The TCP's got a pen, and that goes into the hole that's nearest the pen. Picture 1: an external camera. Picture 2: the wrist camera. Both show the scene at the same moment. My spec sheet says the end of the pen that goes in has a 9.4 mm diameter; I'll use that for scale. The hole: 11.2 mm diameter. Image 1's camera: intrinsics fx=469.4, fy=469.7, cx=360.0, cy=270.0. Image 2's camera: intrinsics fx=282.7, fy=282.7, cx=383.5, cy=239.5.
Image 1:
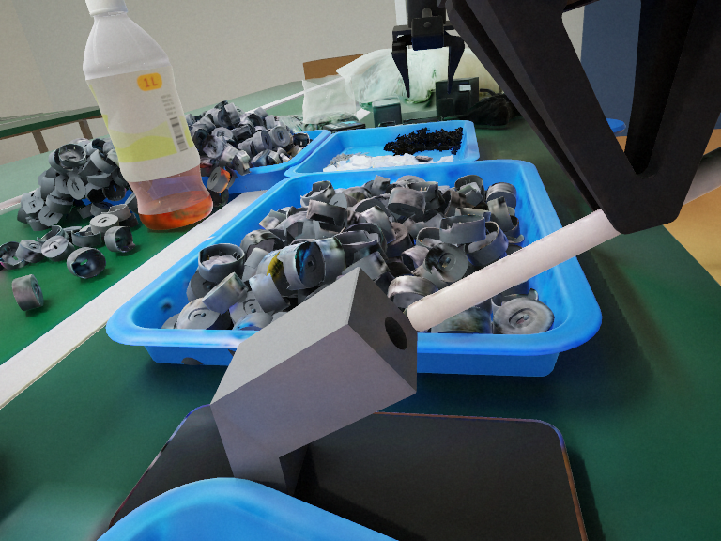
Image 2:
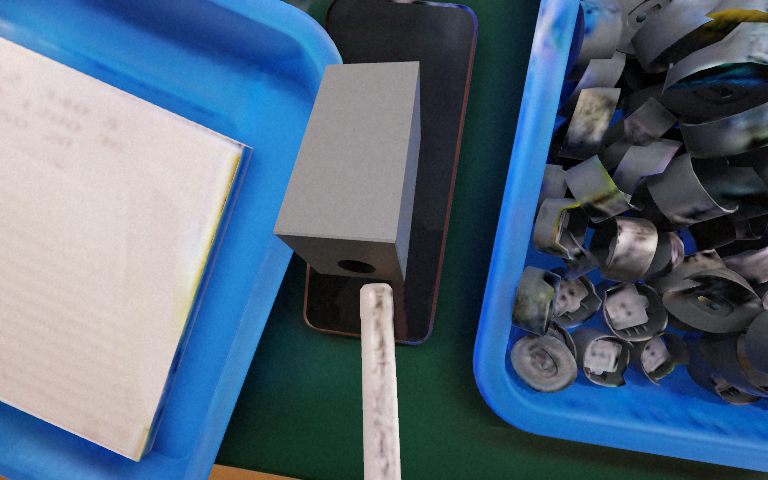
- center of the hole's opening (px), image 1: (396, 333)
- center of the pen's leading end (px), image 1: (411, 320)
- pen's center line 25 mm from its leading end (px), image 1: (485, 283)
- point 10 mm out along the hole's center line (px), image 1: (423, 318)
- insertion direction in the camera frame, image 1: [-0.76, 0.49, 0.43]
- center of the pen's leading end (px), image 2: (375, 284)
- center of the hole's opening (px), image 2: (356, 266)
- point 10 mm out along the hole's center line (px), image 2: (350, 302)
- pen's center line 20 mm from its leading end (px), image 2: (378, 361)
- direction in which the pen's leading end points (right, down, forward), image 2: [-0.04, -0.96, 0.27]
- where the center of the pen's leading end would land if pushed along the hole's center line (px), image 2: (377, 271)
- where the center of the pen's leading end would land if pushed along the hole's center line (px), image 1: (401, 325)
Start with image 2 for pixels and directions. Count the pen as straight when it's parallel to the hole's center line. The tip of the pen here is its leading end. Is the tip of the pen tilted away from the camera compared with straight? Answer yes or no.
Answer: no
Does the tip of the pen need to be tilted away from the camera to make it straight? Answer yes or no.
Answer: yes
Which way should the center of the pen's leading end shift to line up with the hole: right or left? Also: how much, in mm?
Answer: 6.2 mm left
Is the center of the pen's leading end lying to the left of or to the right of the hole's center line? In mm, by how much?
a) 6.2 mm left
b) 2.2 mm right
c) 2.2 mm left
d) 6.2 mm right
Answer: d
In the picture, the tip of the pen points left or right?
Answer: left
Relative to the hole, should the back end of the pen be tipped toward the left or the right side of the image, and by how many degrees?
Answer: Toward the left side, 10.7 degrees
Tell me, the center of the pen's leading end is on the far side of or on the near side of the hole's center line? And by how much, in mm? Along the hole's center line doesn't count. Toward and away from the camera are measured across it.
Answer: 1.0 mm to the far side
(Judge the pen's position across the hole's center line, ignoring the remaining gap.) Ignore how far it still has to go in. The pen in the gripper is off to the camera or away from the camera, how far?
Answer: Away from the camera, 1.0 mm.
